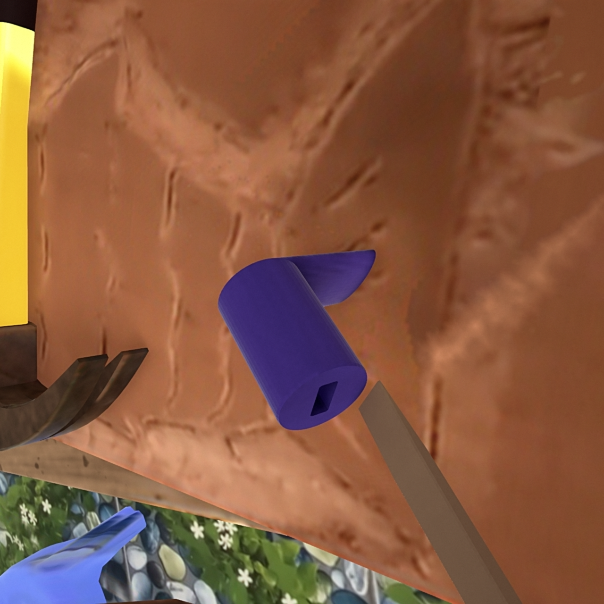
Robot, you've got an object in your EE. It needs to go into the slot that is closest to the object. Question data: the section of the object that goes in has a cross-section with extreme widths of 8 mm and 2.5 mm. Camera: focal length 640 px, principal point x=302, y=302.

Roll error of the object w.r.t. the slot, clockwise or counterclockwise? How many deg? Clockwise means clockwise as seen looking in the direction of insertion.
Clockwise, 17°
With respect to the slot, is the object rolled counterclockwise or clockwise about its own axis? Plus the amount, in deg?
Clockwise, 17°
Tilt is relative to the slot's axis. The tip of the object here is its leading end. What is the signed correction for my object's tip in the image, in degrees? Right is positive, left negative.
-2°
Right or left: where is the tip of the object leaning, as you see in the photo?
right
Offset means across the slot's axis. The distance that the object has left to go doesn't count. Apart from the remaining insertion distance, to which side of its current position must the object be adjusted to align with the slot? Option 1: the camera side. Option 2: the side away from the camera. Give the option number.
1
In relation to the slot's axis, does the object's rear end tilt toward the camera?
Yes
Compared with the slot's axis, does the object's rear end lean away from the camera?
No
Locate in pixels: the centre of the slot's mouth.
x=323, y=399
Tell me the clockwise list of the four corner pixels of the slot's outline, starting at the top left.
x=319, y=386, x=338, y=380, x=327, y=410, x=309, y=416
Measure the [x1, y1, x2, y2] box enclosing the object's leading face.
[357, 380, 381, 409]
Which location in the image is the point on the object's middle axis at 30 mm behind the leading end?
x=460, y=549
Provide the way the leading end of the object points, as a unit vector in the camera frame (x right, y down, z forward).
[-0.39, -0.67, 0.63]
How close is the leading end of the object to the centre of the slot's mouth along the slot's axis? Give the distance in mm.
3 mm
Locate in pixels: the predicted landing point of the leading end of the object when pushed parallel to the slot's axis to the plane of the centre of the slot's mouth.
x=361, y=383
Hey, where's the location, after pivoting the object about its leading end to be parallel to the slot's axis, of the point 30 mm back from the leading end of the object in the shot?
x=468, y=548
